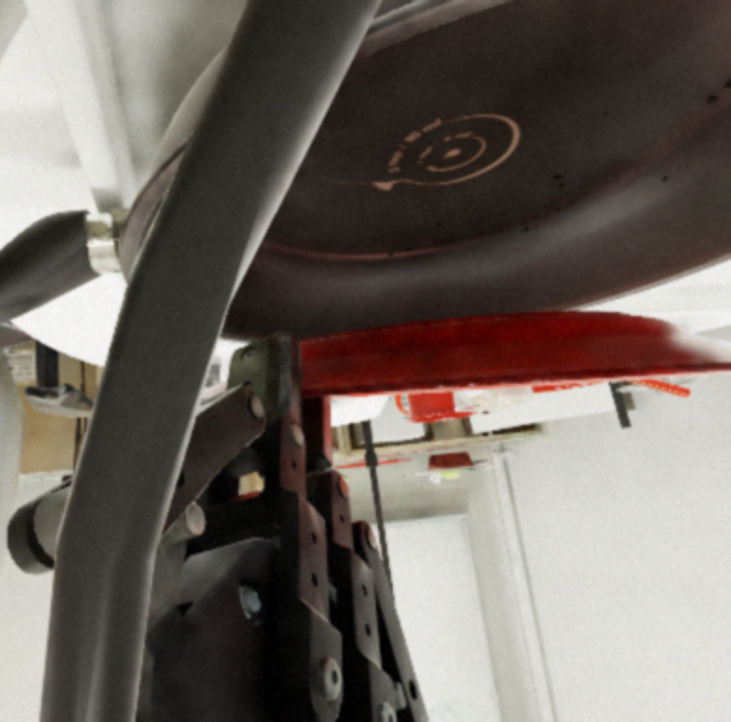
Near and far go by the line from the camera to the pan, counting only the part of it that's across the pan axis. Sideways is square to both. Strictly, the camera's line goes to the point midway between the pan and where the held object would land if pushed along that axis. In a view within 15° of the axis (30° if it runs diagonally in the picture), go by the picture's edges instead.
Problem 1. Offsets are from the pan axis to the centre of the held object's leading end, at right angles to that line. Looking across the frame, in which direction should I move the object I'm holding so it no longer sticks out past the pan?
To the right.
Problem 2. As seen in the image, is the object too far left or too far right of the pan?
Too far left
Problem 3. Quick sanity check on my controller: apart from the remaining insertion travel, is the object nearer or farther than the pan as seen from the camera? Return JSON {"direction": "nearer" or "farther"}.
{"direction": "farther"}
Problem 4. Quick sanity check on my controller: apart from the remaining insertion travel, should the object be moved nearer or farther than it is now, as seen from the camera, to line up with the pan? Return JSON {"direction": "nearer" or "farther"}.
{"direction": "nearer"}
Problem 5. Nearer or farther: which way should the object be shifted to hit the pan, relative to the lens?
Nearer
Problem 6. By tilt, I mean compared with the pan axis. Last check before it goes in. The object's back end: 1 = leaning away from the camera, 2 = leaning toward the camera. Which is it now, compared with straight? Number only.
1
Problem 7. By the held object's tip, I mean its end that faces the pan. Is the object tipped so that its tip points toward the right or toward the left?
Its tip points toward the right.
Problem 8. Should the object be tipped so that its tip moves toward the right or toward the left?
Its tip should move toward the left.
